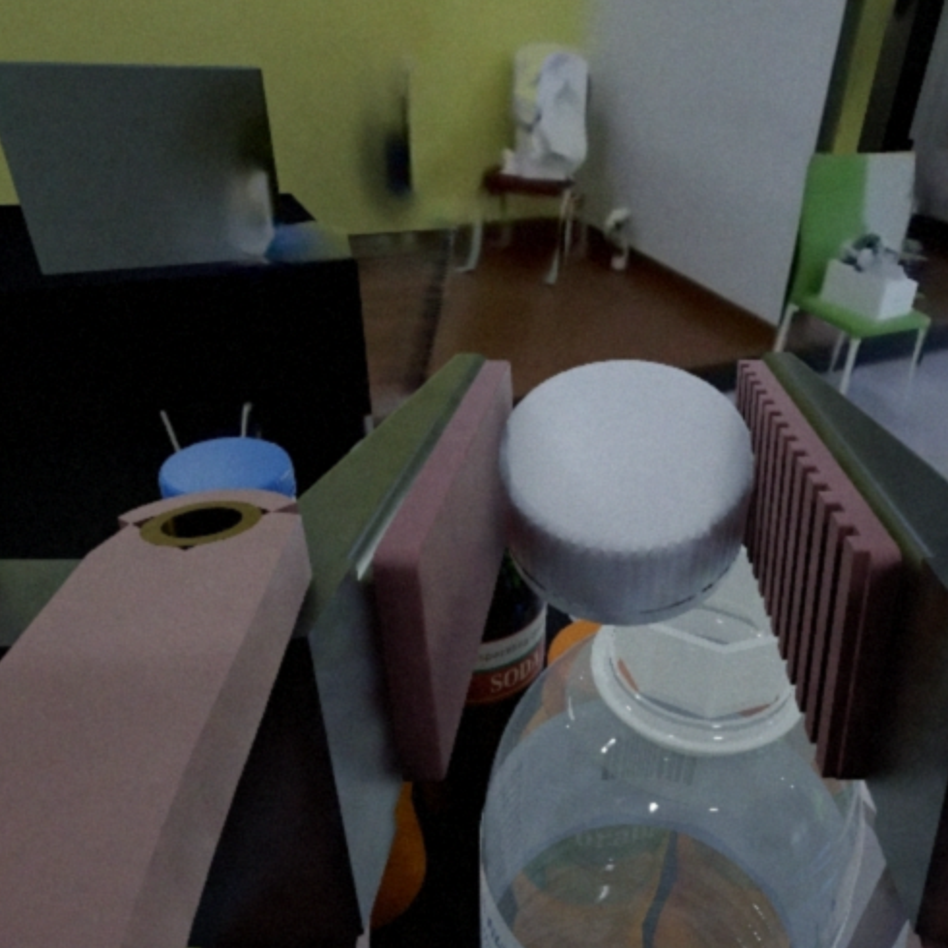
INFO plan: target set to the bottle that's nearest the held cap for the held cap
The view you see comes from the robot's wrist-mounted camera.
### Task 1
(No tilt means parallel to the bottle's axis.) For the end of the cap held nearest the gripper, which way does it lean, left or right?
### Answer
left
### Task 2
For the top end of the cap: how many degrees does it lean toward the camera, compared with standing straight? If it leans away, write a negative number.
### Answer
+20°
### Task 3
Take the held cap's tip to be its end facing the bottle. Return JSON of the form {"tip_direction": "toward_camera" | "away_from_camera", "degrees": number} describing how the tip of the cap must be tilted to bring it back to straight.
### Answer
{"tip_direction": "toward_camera", "degrees": 20}
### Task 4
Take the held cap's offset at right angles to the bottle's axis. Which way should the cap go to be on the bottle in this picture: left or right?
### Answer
right
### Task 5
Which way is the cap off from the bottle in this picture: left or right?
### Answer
left
